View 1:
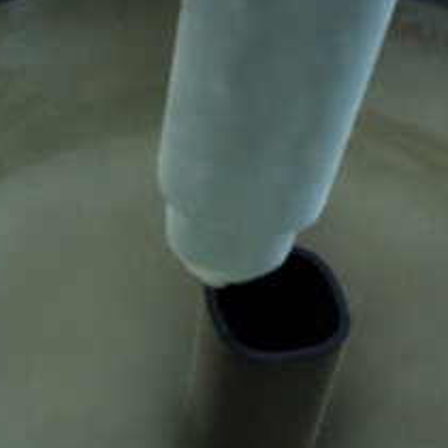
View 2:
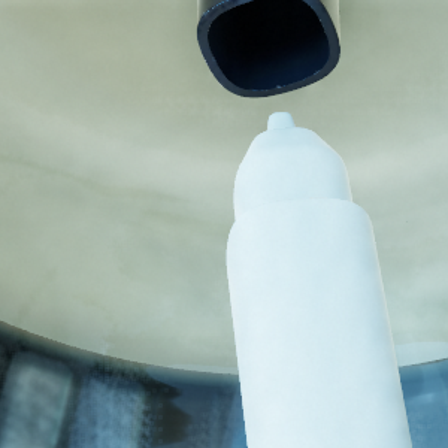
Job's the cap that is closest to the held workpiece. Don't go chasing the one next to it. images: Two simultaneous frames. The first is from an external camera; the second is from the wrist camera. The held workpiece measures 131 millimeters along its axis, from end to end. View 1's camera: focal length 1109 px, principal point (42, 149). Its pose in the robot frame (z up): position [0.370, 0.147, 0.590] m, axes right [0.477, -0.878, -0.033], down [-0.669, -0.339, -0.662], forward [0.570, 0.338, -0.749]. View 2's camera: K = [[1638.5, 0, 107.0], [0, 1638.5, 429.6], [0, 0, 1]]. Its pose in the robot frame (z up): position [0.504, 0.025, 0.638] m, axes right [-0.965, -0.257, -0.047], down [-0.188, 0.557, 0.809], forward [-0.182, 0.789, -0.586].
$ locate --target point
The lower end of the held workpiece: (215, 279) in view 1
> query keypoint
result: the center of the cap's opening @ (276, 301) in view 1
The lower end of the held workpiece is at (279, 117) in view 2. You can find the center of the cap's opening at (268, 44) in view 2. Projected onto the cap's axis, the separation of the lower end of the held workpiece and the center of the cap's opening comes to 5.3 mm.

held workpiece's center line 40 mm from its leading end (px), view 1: (264, 73)
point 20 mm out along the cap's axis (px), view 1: (297, 204)
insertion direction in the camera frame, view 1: [0.03, 0.66, 0.75]
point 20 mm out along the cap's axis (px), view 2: (270, 151)
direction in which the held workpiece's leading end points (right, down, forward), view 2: [-0.03, -0.78, 0.62]
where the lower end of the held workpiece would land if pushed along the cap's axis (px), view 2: (278, 90)
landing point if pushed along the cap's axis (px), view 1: (211, 302)

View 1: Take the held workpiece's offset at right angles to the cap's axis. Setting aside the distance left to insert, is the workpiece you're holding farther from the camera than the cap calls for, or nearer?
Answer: Nearer

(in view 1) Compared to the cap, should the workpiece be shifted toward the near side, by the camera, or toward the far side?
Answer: Toward the far side, 2.3 mm.

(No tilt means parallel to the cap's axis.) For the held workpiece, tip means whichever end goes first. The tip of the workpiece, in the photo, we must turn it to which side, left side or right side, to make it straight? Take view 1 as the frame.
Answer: right

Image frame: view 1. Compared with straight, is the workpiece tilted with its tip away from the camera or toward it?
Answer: It's tilted with its tip away from the camera.

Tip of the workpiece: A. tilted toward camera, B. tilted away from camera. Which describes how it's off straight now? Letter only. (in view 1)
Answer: B
